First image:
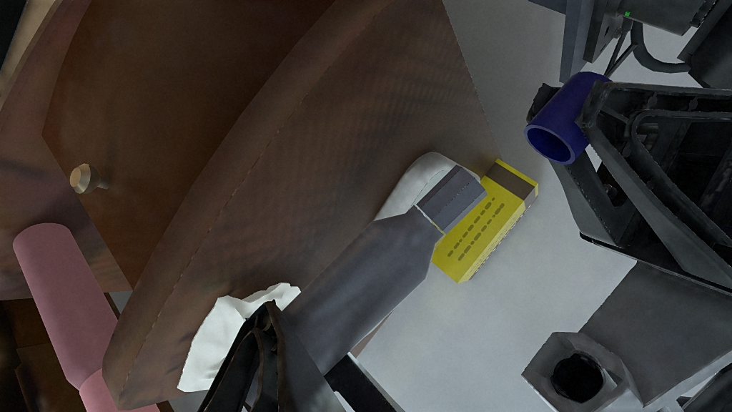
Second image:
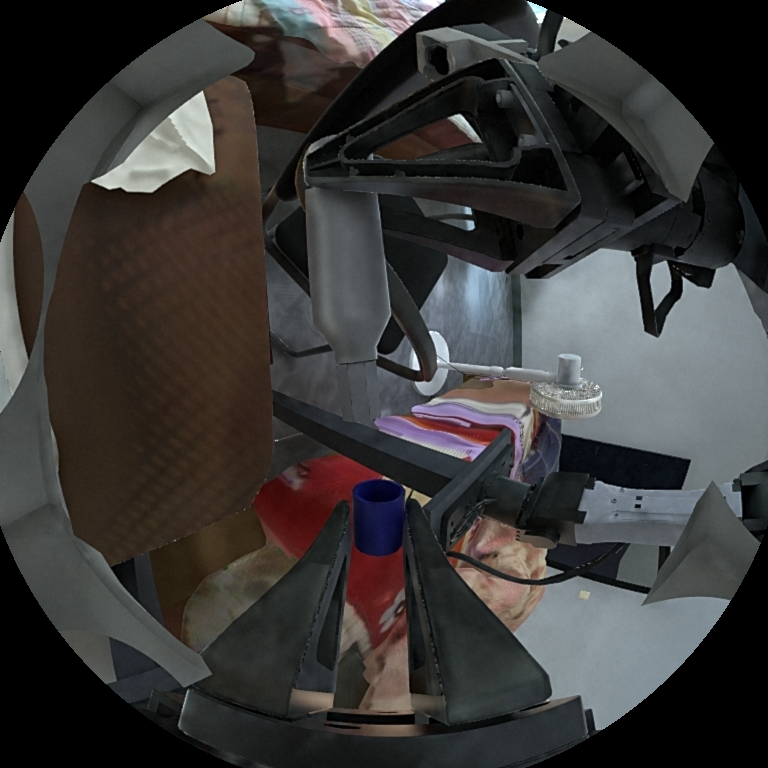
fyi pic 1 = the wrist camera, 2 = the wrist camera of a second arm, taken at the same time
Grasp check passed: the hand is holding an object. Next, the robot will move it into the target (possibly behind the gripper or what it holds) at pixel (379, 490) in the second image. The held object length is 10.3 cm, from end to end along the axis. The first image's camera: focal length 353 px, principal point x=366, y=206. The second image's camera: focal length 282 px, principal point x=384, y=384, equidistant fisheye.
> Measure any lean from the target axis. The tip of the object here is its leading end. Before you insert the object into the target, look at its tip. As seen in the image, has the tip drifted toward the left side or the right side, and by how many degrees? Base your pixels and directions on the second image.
The right side, 7 degrees
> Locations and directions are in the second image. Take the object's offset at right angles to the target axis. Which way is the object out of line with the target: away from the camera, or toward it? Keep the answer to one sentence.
It is out of line away from the camera.
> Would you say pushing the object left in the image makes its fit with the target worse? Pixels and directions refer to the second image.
Yes
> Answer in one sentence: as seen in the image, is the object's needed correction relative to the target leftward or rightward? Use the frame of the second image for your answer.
Its needed correction is rightward.
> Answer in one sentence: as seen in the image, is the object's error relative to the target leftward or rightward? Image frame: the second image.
Its error is leftward.
